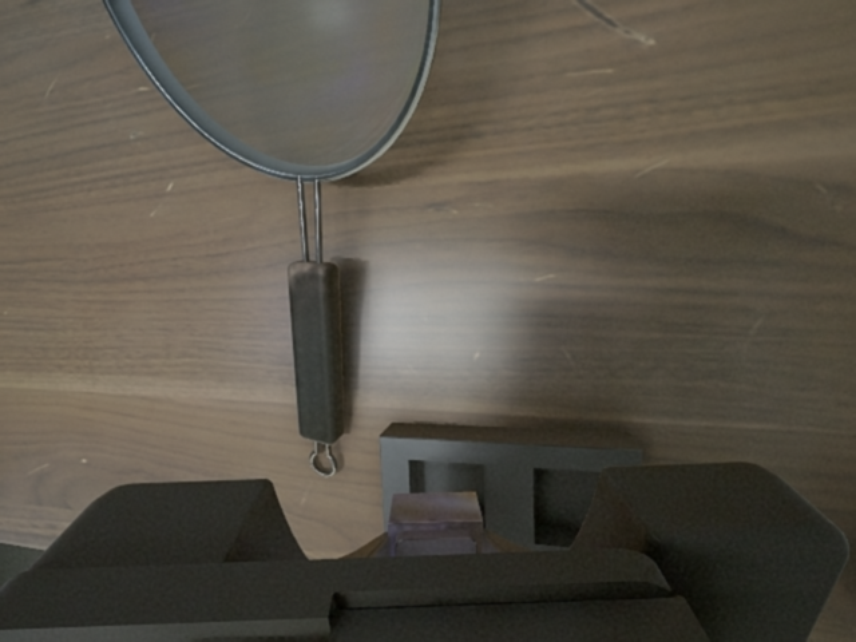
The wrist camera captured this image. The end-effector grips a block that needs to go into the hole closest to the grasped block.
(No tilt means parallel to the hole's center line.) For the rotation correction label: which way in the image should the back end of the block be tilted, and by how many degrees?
Left, 13°
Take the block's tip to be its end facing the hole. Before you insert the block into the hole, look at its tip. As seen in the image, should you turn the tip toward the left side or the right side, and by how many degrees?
The right side, 13 degrees
